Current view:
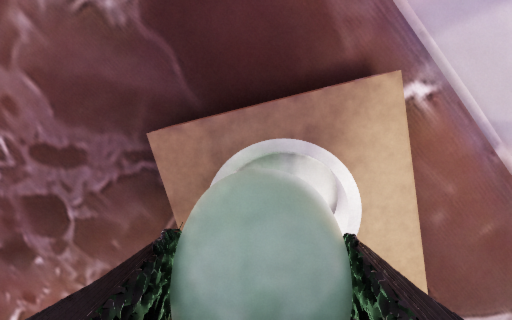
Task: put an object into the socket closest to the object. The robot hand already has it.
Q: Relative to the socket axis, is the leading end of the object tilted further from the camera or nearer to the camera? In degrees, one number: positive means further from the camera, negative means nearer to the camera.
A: 5
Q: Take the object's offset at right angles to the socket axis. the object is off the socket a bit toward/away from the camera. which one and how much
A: toward, 1.6 mm
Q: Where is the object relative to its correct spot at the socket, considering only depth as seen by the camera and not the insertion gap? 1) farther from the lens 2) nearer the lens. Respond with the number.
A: 2
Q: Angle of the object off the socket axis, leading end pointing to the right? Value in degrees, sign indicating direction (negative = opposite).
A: -1
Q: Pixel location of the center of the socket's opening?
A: x=282, y=215
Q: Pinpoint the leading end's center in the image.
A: x=261, y=242
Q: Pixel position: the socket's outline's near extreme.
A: x=280, y=151
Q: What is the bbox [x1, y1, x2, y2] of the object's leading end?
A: [186, 168, 338, 311]
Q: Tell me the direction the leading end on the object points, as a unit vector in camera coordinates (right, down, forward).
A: [0.03, -0.15, 0.99]
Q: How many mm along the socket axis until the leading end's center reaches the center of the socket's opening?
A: 27.9 mm
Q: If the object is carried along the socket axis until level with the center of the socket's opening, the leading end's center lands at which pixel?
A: x=262, y=213
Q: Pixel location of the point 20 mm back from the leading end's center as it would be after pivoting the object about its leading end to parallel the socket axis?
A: x=260, y=275
